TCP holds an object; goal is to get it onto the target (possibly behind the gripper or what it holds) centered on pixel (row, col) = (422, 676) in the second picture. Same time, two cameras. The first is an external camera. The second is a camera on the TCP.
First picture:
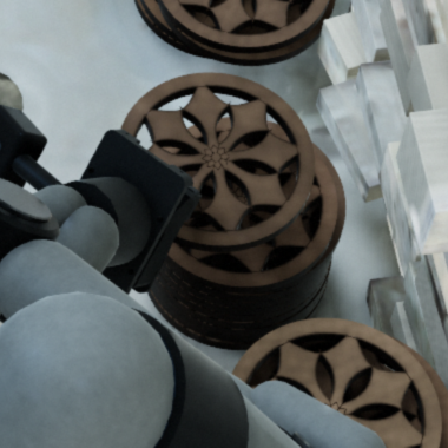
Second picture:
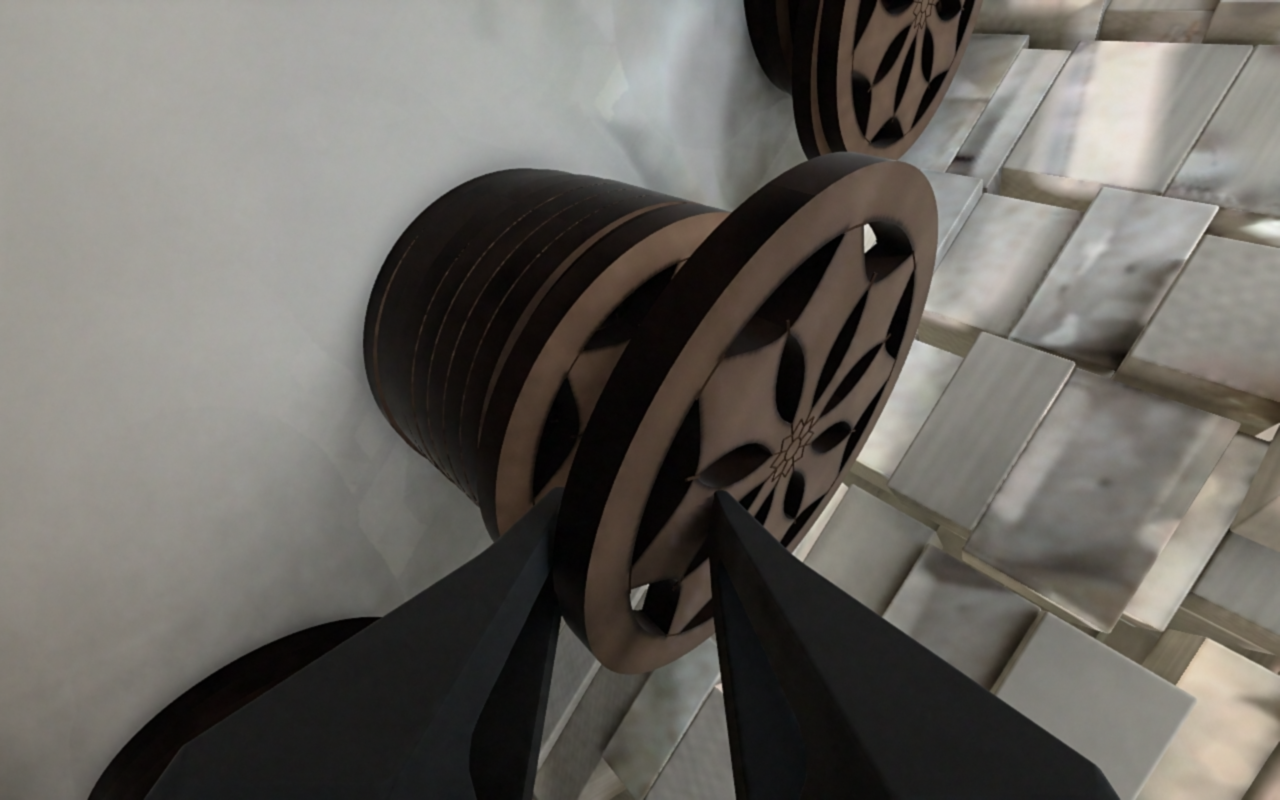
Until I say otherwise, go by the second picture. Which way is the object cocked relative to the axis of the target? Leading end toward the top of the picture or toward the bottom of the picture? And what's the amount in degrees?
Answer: up, 0.9°
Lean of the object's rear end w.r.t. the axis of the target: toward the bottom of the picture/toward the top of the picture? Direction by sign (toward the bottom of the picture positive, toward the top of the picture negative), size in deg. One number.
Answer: 0.9
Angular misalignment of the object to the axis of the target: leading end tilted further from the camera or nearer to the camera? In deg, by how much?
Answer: nearer, 1.3°
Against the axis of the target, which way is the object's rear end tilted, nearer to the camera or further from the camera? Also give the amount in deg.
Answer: further, 1.3°
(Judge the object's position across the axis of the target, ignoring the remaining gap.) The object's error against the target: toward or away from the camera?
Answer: Toward
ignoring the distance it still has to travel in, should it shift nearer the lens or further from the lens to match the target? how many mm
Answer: further from the lens, 20 mm
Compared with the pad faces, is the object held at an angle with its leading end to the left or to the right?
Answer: left
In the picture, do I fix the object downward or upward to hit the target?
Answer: Fix it downward in the picture.
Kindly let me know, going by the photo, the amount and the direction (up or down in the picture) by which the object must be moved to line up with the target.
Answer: Down, 11 mm
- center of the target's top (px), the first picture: [240, 200]
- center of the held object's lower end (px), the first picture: [214, 164]
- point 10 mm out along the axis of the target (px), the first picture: [241, 192]
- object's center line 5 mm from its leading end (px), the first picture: [215, 160]
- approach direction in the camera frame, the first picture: [-0.07, 0.51, 0.86]
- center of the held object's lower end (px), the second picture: [761, 430]
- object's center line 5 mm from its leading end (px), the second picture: [777, 439]
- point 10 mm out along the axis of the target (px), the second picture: [698, 436]
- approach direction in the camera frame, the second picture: [-0.69, -0.43, 0.58]
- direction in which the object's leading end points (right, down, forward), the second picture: [-0.69, -0.45, 0.56]
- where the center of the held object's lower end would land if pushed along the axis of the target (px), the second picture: [665, 375]
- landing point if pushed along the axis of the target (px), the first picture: [209, 190]
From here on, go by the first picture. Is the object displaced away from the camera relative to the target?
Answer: Yes
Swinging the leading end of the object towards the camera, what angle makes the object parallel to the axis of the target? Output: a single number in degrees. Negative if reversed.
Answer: 0.4
